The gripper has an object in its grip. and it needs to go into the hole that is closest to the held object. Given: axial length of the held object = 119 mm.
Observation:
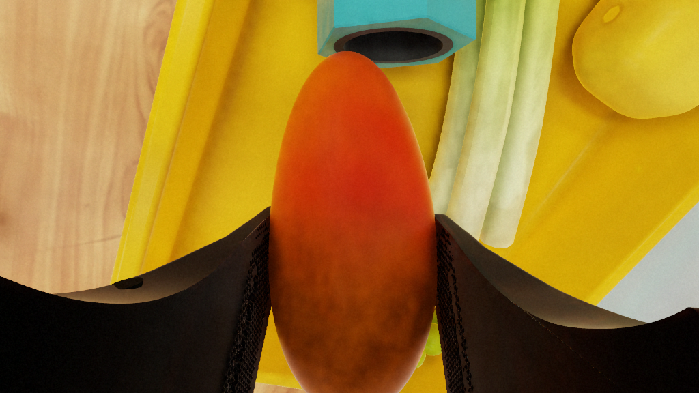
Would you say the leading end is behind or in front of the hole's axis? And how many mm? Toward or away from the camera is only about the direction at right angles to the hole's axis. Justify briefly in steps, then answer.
Leading end at (347, 54), hole at (393, 47)
Gap along the axis ≈ 3.9 mm
Pushed straight in, it lands at (347, 43)
Its miss has a component of 5.5 px toward the viewer
Scale that way ≈ 0.91 px/mm
Offset = 5.5 / 0.91 = 6.0 mm
Answer: 6.0 mm in front
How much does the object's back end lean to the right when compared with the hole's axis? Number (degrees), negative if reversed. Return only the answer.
1
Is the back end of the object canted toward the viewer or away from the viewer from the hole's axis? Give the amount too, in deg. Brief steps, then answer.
If it were straight, the object would be seen about 73° from end-on
It's seen about 62° from end-on
Its back end leans 73 - 62 = 11° toward the viewer, so its leading end points away from the viewer
Answer: 11° toward
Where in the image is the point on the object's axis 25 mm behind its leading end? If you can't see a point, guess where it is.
(348, 121)
